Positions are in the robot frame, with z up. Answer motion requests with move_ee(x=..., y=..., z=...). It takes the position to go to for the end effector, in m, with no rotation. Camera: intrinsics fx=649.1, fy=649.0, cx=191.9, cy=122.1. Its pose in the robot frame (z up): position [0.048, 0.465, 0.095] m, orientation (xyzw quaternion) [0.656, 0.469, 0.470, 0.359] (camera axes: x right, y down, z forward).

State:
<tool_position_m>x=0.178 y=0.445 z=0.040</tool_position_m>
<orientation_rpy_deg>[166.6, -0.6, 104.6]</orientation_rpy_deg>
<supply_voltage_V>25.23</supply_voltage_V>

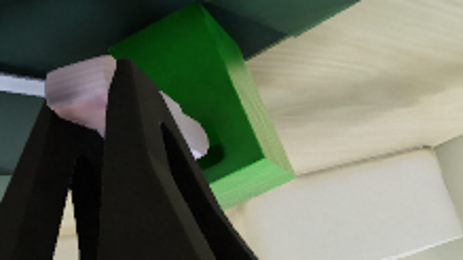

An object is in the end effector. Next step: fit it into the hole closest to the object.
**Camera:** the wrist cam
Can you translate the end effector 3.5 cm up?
move_ee(x=0.178, y=0.445, z=0.075)
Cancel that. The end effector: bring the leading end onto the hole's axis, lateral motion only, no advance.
move_ee(x=0.178, y=0.446, z=0.042)
